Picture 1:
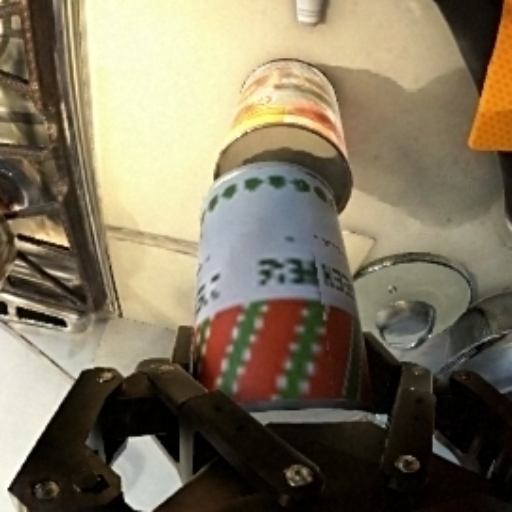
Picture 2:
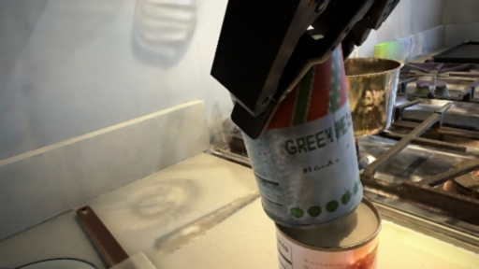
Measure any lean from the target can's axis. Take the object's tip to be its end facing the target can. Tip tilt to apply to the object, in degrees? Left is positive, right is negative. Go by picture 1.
-9°

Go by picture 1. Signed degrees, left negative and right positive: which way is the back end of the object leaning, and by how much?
+9°

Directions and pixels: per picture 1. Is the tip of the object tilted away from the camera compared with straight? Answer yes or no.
no

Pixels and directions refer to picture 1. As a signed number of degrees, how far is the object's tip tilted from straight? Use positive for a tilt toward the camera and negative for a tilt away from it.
+5°

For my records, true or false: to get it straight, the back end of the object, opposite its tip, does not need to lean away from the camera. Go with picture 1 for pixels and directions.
True

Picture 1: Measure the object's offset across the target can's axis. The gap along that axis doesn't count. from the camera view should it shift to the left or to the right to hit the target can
to the right

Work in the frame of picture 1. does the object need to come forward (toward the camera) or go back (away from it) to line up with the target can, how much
forward, 14.6 mm
